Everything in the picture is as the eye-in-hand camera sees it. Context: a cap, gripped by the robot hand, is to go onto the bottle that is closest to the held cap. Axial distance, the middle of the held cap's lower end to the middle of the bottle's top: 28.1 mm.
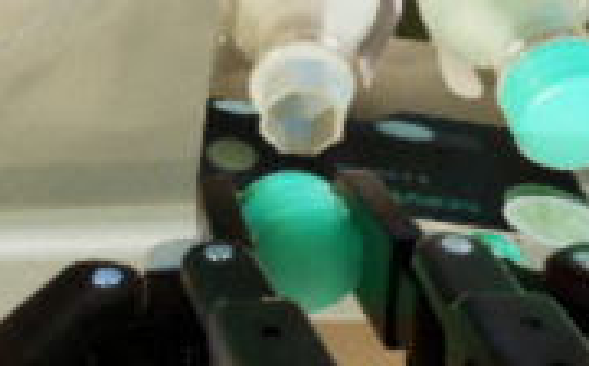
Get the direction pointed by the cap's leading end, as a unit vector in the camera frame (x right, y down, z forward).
[-0.02, -0.39, 0.92]
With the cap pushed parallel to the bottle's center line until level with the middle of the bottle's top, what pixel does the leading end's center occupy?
[286, 146]
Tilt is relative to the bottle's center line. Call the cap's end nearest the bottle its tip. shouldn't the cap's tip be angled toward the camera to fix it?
yes
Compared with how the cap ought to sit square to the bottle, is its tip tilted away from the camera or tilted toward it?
Away from the camera
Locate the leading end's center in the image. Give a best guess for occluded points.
[286, 224]
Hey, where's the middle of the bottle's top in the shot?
[301, 121]
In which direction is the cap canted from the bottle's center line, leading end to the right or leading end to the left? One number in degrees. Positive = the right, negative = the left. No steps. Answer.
-11
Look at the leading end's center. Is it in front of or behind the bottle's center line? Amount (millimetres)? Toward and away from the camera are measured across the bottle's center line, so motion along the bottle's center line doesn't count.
7.5 mm behind
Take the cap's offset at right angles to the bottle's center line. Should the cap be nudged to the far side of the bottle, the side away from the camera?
No
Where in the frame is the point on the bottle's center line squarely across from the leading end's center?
[303, 198]
